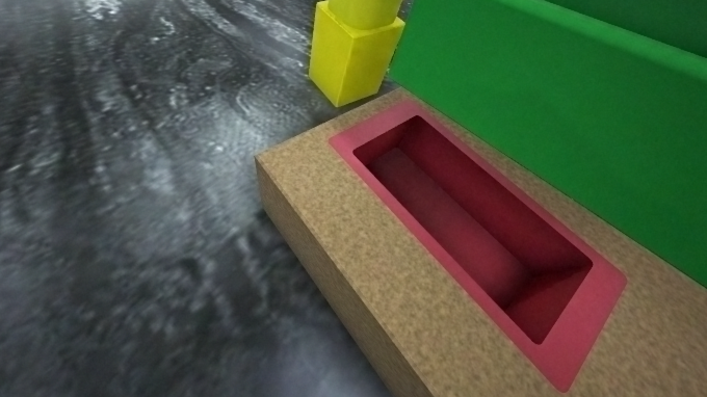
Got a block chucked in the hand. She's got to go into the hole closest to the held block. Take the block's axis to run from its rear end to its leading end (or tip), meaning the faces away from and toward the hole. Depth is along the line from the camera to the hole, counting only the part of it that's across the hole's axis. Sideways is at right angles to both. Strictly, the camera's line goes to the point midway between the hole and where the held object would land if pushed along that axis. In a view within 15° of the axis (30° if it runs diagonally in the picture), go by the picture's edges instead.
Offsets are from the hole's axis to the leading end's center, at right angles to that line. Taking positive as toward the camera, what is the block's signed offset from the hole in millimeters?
-1.0 mm

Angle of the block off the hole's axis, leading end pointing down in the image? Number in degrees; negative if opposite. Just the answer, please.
5

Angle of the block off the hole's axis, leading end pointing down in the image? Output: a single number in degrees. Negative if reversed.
5

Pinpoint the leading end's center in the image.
(559,130)

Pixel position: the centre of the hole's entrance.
(463,203)

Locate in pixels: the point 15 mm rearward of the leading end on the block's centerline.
(661,48)

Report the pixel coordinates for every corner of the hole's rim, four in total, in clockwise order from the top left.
(350,151), (418,114), (595,262), (538,348)

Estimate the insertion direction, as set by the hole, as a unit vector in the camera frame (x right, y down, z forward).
[-0.10, 0.48, 0.87]

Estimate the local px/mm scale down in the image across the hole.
3.7

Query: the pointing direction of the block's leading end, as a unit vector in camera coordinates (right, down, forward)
[-0.05, 0.54, 0.84]

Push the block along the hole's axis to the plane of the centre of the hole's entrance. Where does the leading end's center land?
(462,198)
